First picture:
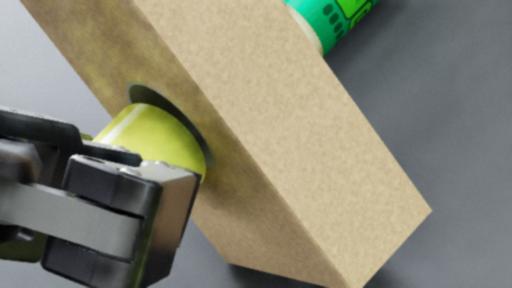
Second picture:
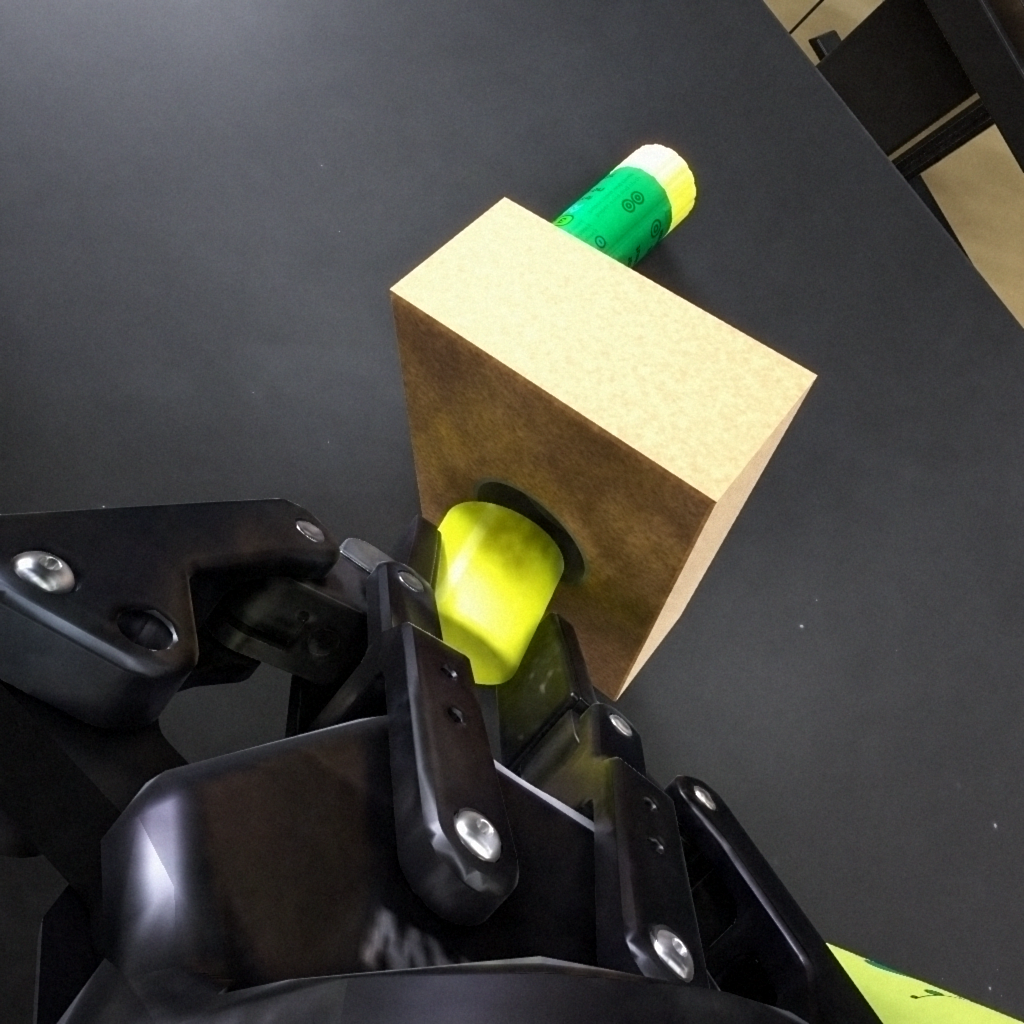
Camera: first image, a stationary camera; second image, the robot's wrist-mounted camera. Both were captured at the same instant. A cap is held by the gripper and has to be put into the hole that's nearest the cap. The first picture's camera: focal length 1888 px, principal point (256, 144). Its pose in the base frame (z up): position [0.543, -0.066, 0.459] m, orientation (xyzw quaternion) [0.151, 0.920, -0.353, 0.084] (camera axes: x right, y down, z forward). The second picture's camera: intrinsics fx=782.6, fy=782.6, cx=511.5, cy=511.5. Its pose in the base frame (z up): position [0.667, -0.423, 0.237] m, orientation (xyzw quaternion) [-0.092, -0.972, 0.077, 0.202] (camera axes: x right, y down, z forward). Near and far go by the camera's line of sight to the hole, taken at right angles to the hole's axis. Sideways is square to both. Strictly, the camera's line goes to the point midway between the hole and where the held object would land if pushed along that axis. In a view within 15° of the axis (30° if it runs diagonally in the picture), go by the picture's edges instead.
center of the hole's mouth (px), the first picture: (170, 126)
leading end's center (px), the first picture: (162, 146)
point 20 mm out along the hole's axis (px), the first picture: (122, 173)
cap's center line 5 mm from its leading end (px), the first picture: (151, 156)
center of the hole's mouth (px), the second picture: (529, 533)
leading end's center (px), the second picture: (503, 545)
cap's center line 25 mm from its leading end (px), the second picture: (458, 631)
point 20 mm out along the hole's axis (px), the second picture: (473, 594)
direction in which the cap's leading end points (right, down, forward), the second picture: [0.40, -0.74, 0.55]
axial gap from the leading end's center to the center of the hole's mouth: 4 mm
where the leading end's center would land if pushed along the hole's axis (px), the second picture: (515, 532)
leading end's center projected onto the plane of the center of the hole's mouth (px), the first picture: (172, 136)
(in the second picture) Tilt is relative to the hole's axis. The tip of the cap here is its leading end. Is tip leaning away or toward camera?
away
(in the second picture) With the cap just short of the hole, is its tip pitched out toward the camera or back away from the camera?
Back away from the camera
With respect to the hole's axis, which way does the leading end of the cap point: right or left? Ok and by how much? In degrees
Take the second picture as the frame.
left, 13°
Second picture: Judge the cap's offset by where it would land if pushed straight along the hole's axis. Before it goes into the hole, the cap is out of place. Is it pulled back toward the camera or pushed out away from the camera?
Pushed out
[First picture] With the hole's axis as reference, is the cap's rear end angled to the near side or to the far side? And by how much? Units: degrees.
near side, 16°
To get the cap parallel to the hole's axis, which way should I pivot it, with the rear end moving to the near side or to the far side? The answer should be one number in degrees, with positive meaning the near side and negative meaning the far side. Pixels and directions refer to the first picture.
-16
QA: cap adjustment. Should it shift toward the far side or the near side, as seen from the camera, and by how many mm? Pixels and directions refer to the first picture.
Near side, 5 mm
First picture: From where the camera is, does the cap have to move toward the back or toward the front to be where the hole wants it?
front
